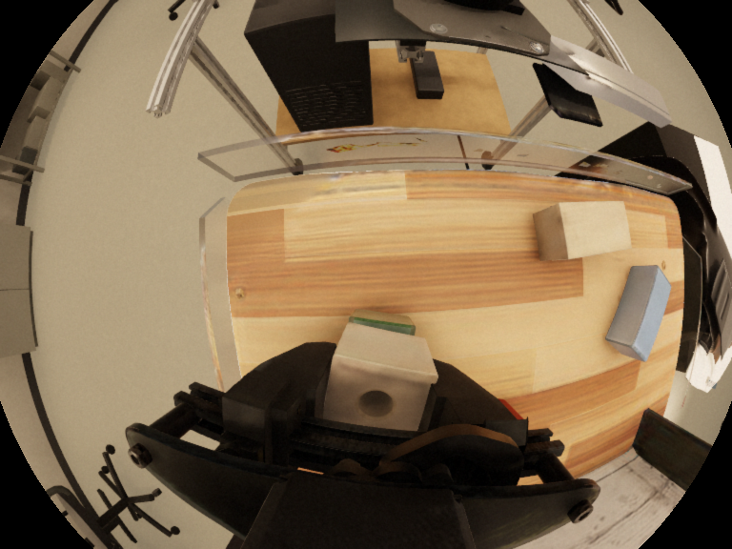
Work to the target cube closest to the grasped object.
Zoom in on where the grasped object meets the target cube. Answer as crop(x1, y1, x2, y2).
crop(320, 290, 460, 430)
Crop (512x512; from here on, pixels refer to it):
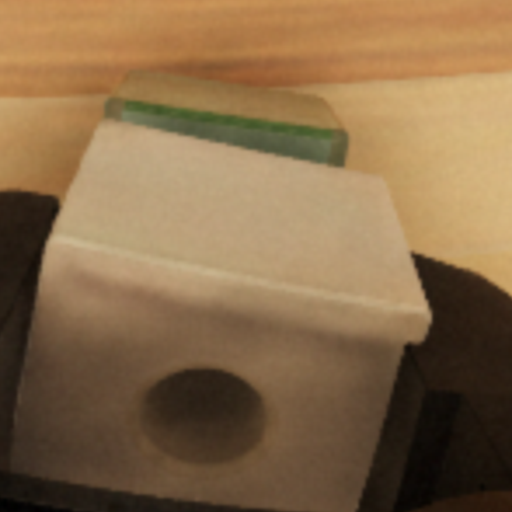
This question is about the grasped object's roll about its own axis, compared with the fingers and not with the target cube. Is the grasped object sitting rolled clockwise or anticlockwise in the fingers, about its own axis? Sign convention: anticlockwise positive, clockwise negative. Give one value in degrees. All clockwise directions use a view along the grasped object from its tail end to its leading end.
-5
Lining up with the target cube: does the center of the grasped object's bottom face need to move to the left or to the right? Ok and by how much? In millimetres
Left, 0.5 mm
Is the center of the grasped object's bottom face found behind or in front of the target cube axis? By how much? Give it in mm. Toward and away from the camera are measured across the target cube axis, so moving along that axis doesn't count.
Behind, 0.1 mm
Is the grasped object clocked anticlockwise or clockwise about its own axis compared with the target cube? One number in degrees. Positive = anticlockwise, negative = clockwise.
-4
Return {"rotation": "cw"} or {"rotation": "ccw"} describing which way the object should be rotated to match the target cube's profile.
{"rotation": "ccw"}
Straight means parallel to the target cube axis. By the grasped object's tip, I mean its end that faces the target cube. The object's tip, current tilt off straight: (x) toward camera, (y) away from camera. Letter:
x
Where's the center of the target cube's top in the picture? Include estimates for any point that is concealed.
[210, 235]
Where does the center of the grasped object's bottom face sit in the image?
[213, 267]
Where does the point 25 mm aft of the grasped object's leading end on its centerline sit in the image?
[202, 403]
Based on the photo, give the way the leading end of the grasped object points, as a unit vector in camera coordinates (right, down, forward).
[0.08, -0.16, 0.98]
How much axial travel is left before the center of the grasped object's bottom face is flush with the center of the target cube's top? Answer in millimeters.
11.5 mm
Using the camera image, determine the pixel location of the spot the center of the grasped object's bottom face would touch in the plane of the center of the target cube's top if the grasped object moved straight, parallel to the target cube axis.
[214, 236]
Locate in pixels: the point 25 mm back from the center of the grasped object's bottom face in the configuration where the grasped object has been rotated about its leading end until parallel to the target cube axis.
[211, 363]
